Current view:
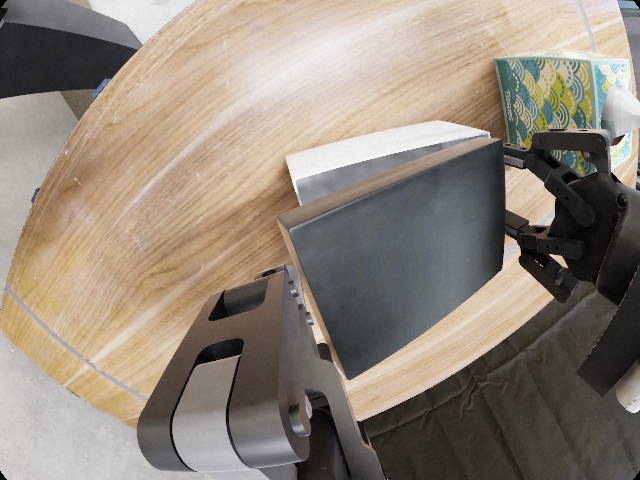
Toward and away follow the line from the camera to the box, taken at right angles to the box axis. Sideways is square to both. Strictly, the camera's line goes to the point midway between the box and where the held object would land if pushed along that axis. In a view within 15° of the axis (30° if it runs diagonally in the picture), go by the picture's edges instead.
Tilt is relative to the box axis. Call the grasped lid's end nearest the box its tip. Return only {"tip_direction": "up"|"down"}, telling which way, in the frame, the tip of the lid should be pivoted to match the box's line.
{"tip_direction": "up"}

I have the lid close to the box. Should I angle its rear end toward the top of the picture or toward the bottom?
Bottom

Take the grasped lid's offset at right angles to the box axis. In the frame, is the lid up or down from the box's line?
It's down from the line in the frame.

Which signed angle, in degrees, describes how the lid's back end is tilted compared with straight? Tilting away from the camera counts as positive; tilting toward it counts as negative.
+4.7°

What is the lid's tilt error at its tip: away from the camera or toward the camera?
The tip is off by 4.7° toward the camera.

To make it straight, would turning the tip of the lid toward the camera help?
No

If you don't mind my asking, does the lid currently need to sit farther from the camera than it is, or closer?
farther
